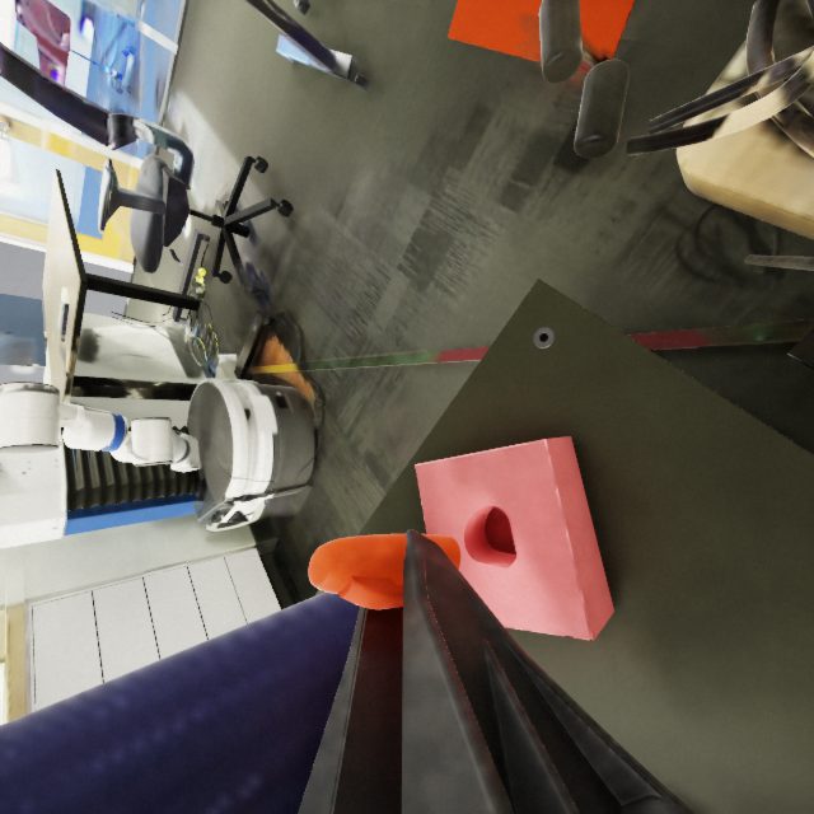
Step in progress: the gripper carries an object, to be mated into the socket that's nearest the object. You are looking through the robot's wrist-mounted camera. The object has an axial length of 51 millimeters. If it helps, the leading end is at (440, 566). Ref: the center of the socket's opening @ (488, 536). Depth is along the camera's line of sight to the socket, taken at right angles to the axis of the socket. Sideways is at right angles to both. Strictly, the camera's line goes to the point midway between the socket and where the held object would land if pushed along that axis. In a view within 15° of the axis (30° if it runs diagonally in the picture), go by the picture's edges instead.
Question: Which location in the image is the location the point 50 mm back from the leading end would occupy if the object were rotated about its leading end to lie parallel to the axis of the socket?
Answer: (324, 622)

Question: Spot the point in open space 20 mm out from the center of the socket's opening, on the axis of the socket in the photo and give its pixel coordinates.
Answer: (459, 550)

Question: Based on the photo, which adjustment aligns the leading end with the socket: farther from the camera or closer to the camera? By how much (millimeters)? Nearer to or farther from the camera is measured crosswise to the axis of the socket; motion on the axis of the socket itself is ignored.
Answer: closer, 9.3 mm

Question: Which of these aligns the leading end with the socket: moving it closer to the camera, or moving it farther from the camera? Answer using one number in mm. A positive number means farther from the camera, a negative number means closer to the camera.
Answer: -9.3

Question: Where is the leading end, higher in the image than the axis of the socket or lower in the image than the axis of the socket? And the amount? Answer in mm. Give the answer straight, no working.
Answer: lower, 2.4 mm

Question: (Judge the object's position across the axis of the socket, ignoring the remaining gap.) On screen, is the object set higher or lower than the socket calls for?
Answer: lower

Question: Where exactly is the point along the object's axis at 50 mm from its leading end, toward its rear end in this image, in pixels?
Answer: (321, 568)

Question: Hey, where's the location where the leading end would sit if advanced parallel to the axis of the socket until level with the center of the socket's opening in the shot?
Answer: (474, 550)

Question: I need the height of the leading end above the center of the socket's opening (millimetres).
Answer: 22.1 mm

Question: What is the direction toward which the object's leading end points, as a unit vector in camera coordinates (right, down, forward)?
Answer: [0.71, 0.27, 0.65]

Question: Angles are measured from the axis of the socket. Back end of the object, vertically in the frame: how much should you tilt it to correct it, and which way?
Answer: 15°, down

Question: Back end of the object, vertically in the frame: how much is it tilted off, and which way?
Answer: 15°, up

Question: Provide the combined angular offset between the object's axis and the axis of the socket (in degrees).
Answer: 15°
